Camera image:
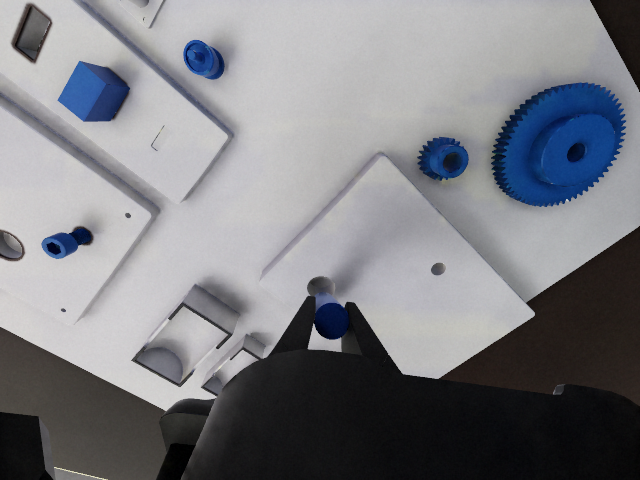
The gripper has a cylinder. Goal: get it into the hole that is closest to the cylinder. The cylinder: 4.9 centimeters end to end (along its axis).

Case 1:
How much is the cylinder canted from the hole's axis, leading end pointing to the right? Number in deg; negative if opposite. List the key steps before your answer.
Leading end at (323, 305)
30 mm back along its center line: (328, 313)
If it were straight, that would be at (324, 341)
The difference has a component of 4.4 px to the right
At about 1.98 px/mm, that's 4.4 / 1.98 = 2.2 mm
Its rear end leans asin(2.2 / 30) = 4° that way, so its leading end points to the left
So: -4
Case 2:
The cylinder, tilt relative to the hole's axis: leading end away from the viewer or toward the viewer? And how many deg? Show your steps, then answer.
If it were straight, the cylinder would be seen about 37° from end-on
It's seen about 9° from end-on
Its rear end leans 37 - 9 = 28° toward the viewer, so its leading end points away from the viewer
So: Away, 28°
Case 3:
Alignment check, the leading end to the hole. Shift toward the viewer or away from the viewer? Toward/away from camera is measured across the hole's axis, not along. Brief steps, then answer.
Leading end at (323, 305), hole at (321, 288)
Gap along the axis ≈ 8.9 mm
Pushed straight in, it lands at (323, 296)
Its miss has a component of 8.5 px away from the viewer
Scale that way ≈ 1.33 px/mm
Offset = 8.5 / 1.33 = 6.4 mm
So: Toward
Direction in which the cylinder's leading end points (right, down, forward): [-0.07, 0.09, 0.99]
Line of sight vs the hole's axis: 33°
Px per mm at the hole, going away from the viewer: 1.3
